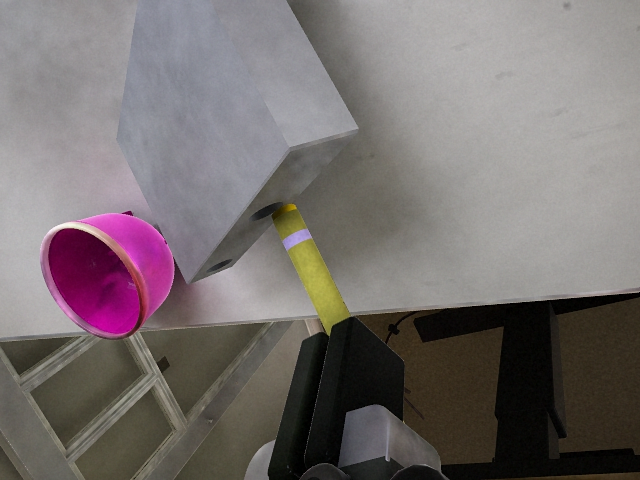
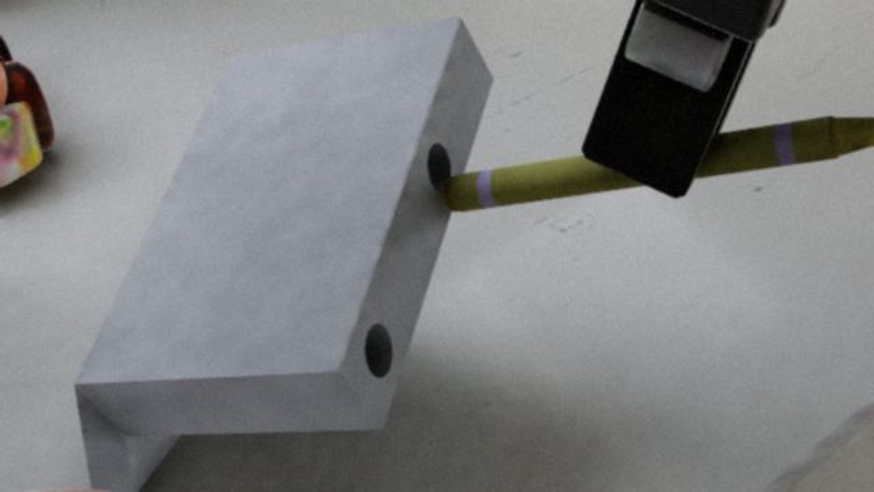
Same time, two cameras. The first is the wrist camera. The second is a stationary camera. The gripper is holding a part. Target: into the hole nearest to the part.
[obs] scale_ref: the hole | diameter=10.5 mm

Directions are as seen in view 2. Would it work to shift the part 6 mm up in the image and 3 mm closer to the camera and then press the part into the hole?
Yes. It's already straight, so go ahead.
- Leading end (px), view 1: [282, 209]
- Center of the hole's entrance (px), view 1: [265, 211]
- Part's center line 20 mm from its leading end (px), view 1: [314, 273]
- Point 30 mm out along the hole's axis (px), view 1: [318, 311]
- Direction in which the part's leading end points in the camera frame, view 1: [-0.44, -0.88, 0.15]
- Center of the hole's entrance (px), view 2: [439, 167]
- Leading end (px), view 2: [451, 194]
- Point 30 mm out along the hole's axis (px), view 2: [573, 151]
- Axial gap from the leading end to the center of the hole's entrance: 1 mm
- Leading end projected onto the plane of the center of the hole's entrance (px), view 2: [449, 194]
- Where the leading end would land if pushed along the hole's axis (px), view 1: [281, 208]
